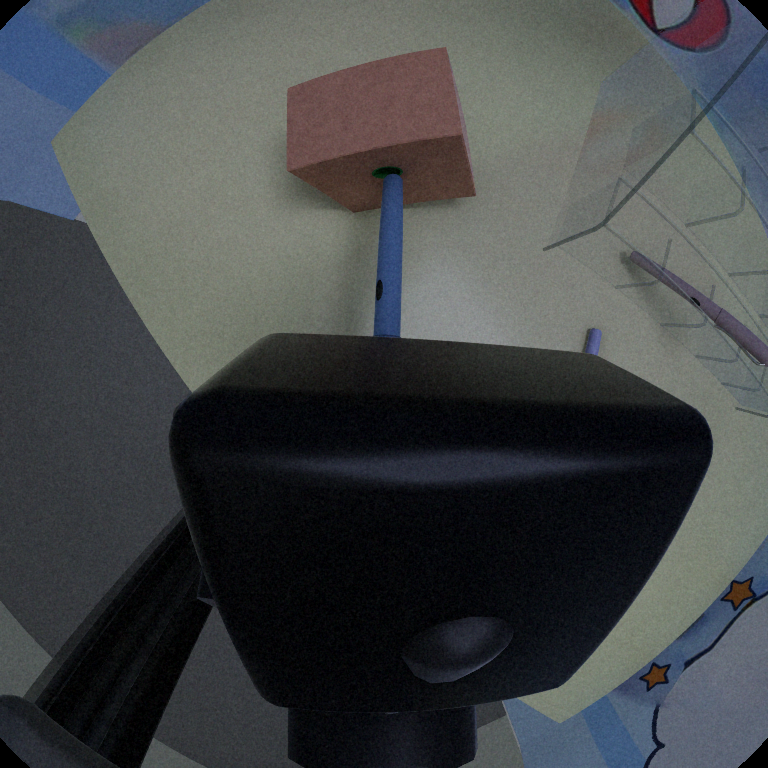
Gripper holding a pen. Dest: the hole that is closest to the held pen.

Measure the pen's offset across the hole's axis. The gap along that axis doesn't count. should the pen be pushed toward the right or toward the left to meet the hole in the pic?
toward the left

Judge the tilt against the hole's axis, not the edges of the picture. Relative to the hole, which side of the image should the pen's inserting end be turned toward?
Left

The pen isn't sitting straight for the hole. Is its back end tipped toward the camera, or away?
Toward

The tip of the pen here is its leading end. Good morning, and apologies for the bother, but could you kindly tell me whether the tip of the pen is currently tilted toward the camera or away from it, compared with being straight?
Away
